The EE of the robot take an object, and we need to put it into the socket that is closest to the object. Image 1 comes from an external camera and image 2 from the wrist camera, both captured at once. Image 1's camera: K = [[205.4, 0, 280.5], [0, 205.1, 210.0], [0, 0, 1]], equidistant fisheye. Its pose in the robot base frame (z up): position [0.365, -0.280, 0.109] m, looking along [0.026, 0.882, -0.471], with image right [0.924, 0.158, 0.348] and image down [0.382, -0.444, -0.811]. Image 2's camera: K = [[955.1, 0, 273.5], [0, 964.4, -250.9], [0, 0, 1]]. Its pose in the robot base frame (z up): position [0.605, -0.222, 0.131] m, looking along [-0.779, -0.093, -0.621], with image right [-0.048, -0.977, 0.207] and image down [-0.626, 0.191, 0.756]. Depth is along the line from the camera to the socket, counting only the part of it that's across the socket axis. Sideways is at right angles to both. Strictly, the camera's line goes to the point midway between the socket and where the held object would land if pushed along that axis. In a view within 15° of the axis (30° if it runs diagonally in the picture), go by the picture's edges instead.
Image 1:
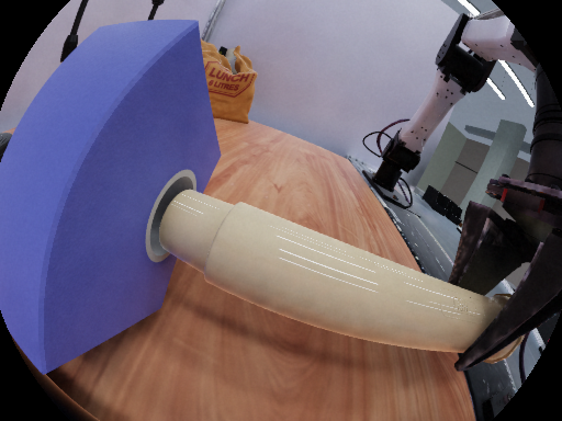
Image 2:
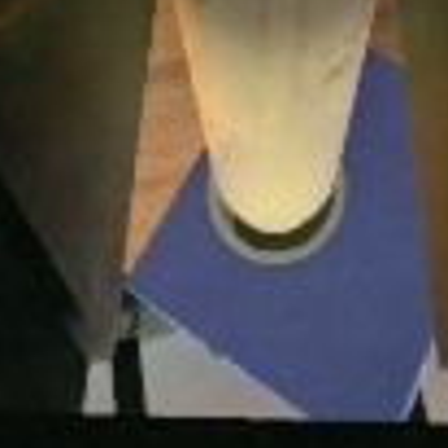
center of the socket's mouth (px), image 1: (174, 216)
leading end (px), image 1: (177, 219)
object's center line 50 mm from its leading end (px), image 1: (300, 273)
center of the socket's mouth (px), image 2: (276, 185)
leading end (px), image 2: (274, 182)
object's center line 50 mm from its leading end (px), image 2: (274, 124)
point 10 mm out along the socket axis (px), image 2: (272, 175)
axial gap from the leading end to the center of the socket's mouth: 1.8 mm
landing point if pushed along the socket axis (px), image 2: (275, 184)
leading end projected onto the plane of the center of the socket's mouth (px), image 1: (174, 217)
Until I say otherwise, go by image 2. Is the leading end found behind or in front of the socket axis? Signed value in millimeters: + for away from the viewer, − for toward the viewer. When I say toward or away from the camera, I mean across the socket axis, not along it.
0.4
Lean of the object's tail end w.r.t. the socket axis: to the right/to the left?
right
